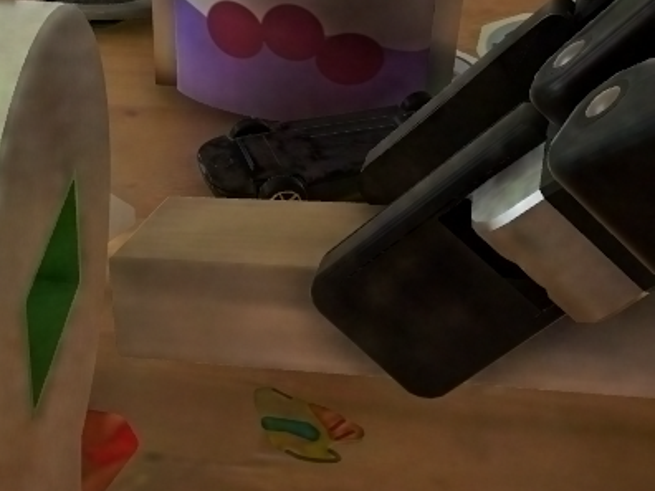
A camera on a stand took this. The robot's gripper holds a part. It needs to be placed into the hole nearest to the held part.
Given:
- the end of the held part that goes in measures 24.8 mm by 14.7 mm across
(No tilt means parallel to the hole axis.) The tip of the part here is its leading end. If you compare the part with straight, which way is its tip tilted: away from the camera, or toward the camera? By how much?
Away from the camera, 11 degrees
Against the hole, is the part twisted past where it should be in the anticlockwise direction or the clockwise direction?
clockwise
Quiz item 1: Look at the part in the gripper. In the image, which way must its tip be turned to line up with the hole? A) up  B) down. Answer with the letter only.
A
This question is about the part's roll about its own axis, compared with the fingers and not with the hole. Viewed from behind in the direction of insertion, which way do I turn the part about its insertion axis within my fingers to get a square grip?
Anticlockwise
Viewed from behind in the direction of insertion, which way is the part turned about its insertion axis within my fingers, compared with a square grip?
Clockwise
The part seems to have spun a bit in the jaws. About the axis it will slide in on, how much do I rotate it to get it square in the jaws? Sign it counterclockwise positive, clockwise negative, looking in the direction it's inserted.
10°
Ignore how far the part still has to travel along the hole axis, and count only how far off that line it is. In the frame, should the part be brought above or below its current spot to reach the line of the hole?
Below
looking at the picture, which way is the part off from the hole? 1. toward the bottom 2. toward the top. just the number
2
